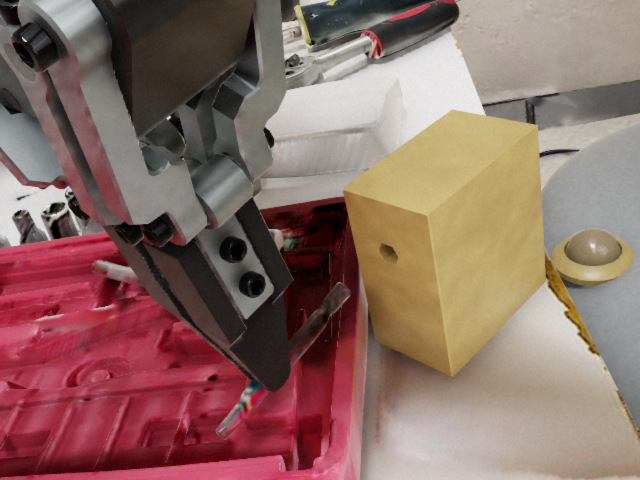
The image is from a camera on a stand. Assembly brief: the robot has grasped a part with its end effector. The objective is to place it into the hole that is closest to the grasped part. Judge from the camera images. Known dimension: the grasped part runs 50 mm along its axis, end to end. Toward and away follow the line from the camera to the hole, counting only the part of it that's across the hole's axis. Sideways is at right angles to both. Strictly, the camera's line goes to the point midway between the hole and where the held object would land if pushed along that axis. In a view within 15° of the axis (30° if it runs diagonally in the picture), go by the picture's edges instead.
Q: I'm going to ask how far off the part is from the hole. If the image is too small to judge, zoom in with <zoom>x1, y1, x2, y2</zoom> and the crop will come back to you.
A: <zoom>240, 190, 430, 380</zoom>
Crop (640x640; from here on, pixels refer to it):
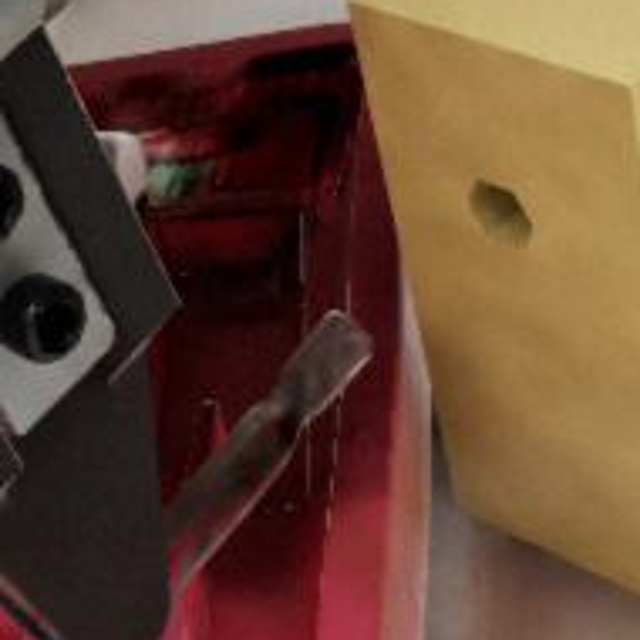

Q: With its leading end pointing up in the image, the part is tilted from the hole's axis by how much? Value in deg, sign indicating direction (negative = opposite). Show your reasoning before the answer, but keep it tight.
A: Leading end at (354, 328)
20 mm back along its center line: (193, 515)
If it were straight, that would be at (177, 474)
The difference has a component of 42.3 px down in the image
At about 13.24 px/mm, that's 42.3 / 13.24 = 3.2 mm
Its tail end leans asin(3.2 / 20) = 9° that way, so its leading end points up in the image
=> 9

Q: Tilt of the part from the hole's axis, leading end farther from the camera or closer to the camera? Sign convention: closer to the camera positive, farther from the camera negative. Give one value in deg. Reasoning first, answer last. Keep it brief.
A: If it were straight, the part would be seen about 60° from end-on
It's seen about 70° from end-on
Its tail end leans 70 - 60 = 10° farther from the camera, so its leading end points closer to the camera
=> 10

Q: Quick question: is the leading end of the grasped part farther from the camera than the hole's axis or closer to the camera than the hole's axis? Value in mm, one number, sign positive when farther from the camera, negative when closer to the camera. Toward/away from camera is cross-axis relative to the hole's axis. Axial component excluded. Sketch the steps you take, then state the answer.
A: Leading end at (354, 328), hole at (500, 215)
Gap along the axis ≈ 18.0 mm
Pushed straight in, it lands at (499, 210)
Its miss has a component of 2.1 px closer to the camera
Scale that way ≈ 6.86 px/mm
Offset = 2.1 / 6.86 = 0.3 mm
=> -0.3
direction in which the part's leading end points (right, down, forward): [0.63, -0.69, 0.36]
